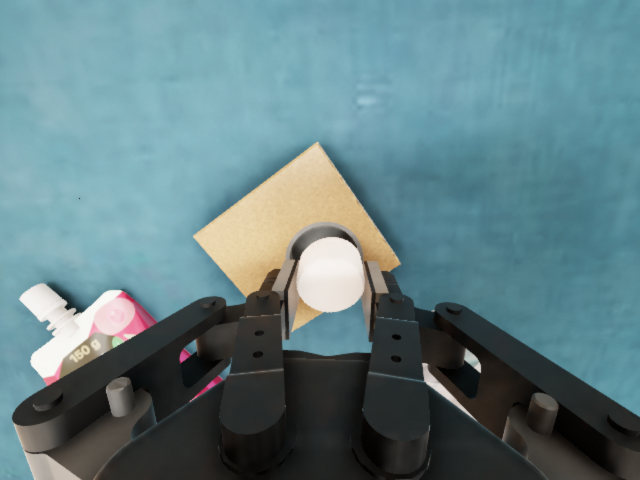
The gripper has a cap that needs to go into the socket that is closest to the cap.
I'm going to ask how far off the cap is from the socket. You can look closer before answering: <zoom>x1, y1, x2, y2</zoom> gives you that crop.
<zoom>270, 200, 400, 330</zoom>
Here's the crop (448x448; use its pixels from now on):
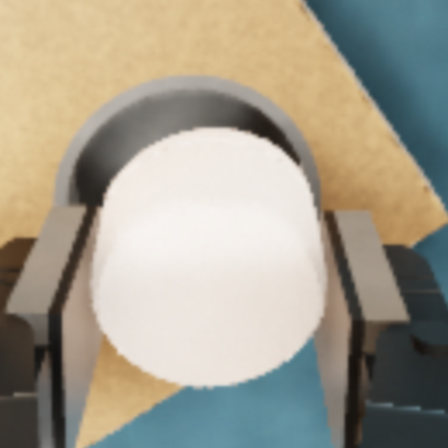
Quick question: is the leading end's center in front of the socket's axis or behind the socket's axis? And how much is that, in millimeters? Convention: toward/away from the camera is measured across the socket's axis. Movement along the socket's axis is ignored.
Behind, 0.3 mm
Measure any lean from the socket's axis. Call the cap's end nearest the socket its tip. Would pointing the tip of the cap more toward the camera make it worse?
Yes
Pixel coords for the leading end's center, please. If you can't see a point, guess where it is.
(208,219)
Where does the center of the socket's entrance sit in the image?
(186,203)
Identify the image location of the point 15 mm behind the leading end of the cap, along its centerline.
(207,277)
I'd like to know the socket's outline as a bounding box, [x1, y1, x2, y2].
[67, 88, 307, 312]
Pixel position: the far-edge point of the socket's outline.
(186,312)
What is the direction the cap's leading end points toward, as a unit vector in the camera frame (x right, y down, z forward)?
[0.04, -0.47, 0.88]
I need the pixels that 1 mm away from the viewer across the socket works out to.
6.0
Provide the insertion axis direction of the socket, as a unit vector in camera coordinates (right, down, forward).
[0.02, -0.30, 0.95]
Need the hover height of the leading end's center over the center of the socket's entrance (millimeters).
5.9 mm
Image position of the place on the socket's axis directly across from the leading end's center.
(186,217)
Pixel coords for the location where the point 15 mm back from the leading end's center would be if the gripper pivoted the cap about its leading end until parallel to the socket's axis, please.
(208,260)
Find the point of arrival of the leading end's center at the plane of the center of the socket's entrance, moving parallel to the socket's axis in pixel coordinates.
(207,205)
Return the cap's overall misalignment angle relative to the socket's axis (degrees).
10°
